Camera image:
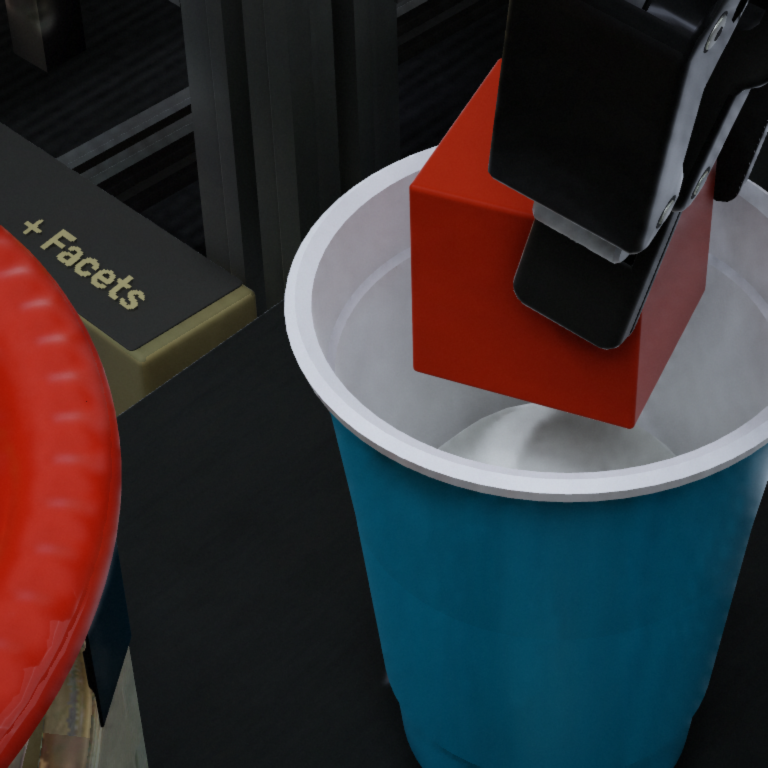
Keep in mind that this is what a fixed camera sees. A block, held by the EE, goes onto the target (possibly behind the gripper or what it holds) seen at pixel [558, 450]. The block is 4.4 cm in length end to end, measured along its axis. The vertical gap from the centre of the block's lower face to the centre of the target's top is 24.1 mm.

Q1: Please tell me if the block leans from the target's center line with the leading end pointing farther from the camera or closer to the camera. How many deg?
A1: 1° closer

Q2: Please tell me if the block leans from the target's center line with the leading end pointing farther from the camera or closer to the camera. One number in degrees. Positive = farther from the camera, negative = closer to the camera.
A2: -1

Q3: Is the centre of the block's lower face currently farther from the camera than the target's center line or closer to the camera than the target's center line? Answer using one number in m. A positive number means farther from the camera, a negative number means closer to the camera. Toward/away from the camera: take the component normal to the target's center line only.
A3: 0.008
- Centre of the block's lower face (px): (561, 330)
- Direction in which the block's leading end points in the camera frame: [0.02, 0.74, 0.67]
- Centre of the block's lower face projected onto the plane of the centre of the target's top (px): (558, 420)
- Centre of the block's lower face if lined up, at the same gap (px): (561, 359)
